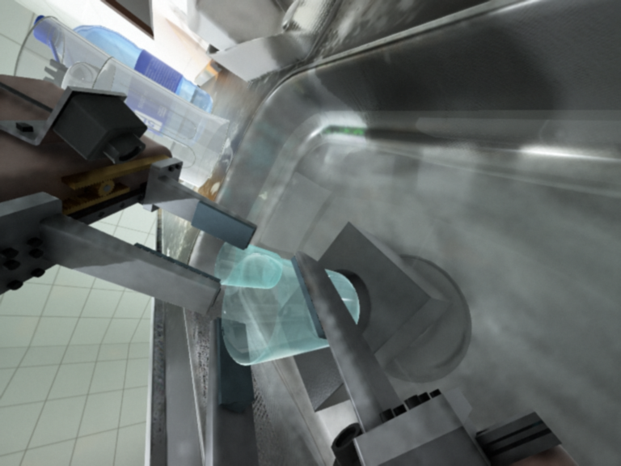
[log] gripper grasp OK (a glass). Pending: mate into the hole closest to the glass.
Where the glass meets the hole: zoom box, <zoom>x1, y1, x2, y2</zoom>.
<zoom>220, 180, 450, 410</zoom>
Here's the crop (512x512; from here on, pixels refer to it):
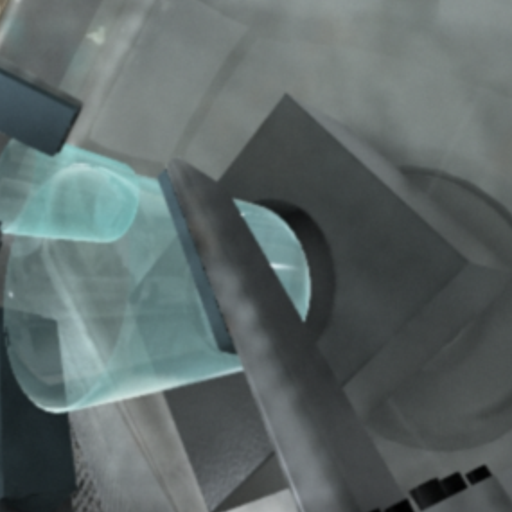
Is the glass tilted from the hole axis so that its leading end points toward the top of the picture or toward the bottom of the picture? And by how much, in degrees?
3° up
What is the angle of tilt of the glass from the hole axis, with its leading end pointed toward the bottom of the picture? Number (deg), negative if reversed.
-3
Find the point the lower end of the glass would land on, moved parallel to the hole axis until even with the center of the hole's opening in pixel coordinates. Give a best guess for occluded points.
(254, 282)
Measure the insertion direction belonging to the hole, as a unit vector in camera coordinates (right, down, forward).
[0.70, 0.29, 0.65]
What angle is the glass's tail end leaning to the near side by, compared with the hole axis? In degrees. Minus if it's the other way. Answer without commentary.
1
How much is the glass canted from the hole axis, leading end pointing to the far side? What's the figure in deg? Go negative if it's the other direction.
1
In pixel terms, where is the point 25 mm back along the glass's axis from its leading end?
(195, 280)
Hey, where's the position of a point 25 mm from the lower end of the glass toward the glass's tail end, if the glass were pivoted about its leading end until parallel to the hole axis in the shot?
(194, 276)
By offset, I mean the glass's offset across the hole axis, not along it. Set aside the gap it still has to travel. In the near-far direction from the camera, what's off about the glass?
It's too far from the camera.
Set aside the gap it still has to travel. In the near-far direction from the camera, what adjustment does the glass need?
Move it nearer the camera.
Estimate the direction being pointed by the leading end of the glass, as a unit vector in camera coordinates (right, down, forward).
[0.69, 0.25, 0.68]
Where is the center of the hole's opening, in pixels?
(264, 277)
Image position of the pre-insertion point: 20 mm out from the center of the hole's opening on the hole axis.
(224, 272)
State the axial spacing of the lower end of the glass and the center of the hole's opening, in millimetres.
3.9
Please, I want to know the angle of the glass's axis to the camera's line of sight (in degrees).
38
